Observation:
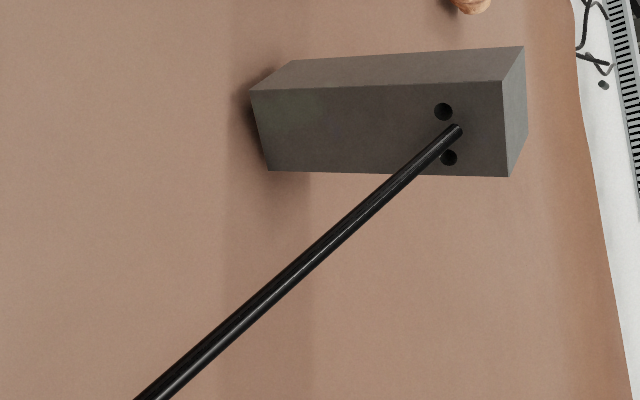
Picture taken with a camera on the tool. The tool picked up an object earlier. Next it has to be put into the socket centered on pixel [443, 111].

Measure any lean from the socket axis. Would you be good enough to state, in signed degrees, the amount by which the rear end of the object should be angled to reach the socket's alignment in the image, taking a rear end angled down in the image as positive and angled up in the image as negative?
-7°
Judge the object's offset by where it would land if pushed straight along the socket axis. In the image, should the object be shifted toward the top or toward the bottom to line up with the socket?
Toward the top
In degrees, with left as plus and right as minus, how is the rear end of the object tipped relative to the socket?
+14°
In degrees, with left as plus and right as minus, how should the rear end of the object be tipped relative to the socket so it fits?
-14°
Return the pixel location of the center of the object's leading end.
(455, 130)
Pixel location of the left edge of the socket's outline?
(433, 110)
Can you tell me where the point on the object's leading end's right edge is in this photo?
(462, 133)
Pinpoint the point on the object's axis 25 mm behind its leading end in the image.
(417, 164)
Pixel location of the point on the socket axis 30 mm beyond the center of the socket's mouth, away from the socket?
(418, 145)
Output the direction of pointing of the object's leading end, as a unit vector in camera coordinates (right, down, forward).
[0.63, -0.51, 0.58]
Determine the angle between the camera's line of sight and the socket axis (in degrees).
27
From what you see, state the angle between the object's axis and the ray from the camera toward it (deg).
42
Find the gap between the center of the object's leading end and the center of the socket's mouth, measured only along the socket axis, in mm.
4.9
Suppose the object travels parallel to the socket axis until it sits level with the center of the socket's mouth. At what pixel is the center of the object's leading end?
(459, 125)
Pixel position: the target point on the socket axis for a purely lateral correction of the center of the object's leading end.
(439, 116)
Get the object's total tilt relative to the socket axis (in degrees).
16
